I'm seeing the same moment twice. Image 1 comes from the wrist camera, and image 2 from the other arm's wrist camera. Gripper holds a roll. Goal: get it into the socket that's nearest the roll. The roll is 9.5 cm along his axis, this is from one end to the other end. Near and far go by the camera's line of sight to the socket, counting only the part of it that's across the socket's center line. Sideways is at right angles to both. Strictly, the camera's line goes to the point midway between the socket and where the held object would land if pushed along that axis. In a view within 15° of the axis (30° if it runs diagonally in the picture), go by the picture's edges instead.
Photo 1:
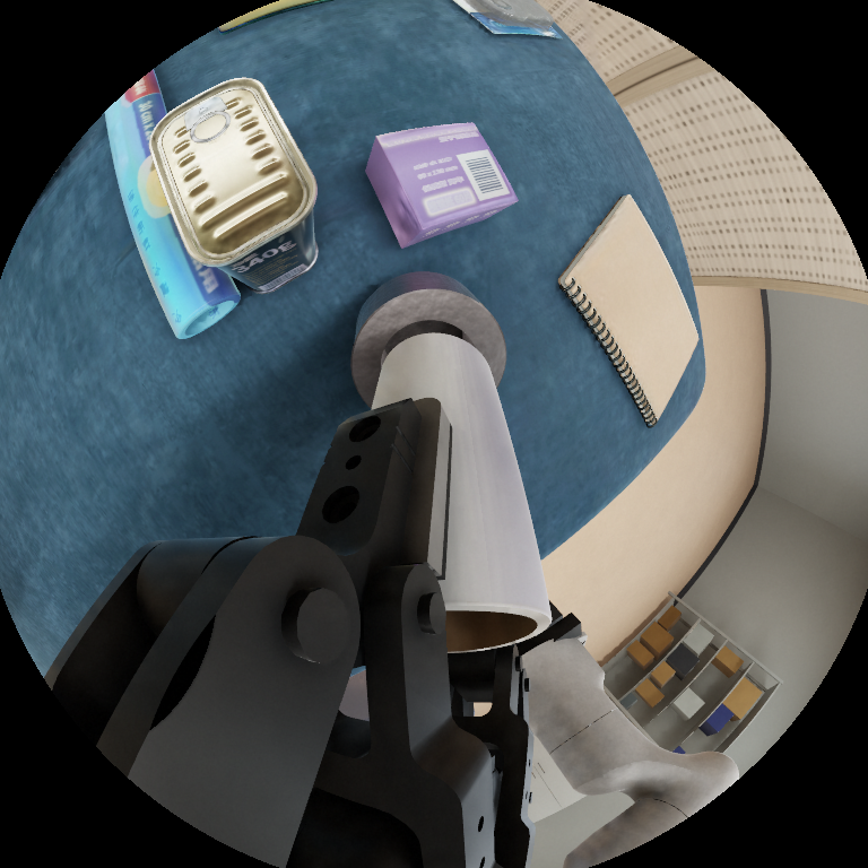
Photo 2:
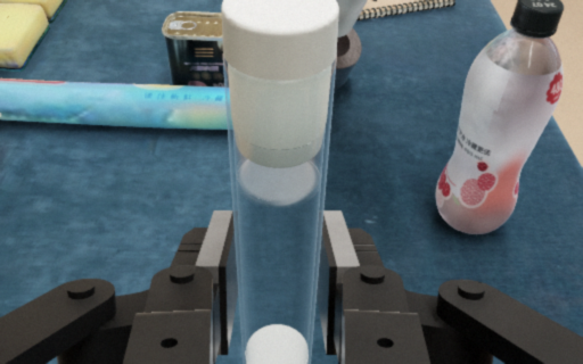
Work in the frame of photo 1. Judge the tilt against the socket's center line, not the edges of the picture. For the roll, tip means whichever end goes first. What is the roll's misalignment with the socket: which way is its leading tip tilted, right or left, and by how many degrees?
Right, 7 degrees
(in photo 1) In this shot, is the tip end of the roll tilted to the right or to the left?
It's tilted to the right.
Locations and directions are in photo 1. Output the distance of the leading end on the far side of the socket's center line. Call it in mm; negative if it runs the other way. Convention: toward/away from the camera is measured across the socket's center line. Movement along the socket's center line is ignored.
-7.1
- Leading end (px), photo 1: (437, 385)
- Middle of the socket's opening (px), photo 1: (430, 366)
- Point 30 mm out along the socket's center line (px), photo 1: (439, 399)
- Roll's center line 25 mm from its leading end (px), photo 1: (438, 424)
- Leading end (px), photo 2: (332, 19)
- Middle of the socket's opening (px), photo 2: (329, 40)
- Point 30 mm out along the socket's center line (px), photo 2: (338, 22)
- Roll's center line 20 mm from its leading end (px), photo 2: (337, 8)
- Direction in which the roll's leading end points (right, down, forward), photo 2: [-0.23, 0.33, 0.92]
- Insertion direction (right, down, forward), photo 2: [-0.27, 0.44, 0.86]
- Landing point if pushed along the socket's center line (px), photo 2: (323, 37)
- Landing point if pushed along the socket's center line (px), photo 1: (428, 354)
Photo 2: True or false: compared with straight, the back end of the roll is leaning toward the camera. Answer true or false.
true
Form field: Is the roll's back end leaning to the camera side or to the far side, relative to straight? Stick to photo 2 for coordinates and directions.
The back end leans 7° to the camera side.
